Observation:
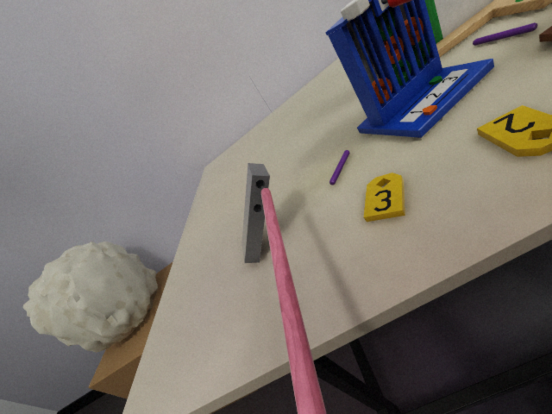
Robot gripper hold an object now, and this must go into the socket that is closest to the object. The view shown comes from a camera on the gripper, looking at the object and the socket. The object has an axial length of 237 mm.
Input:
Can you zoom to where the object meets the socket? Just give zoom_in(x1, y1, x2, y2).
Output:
zoom_in(210, 140, 310, 240)
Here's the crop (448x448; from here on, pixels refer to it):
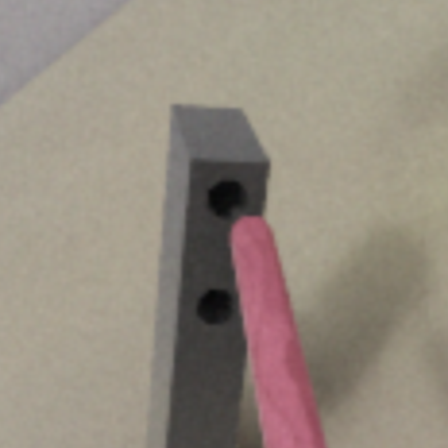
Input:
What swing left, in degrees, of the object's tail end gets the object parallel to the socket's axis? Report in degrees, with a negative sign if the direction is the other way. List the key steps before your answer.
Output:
Leading end at [248, 221]
50 mm back along its center line: [272, 334]
If it were straight, that would be at [293, 327]
The difference has a component of 22.2 px left
At about 5.36 px/mm, that's 22.2 / 5.36 = 4.1 mm
Its tail end leans asin(4.1 / 50) = 5° that way, so its leading end points right
=> -5
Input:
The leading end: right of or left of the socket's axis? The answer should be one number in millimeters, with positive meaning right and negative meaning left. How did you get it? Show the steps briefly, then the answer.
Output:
Leading end at [248, 221], socket at [227, 199]
Gap along the axis ≈ 14.3 mm
Pushed straight in, it lands at [238, 198]
Its miss has a component of 10.9 px right
Scale that way ≈ 4.18 px/mm
Offset = 10.9 / 4.18 = 2.6 mm
=> 2.6
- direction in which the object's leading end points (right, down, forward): [-0.13, -0.48, 0.87]
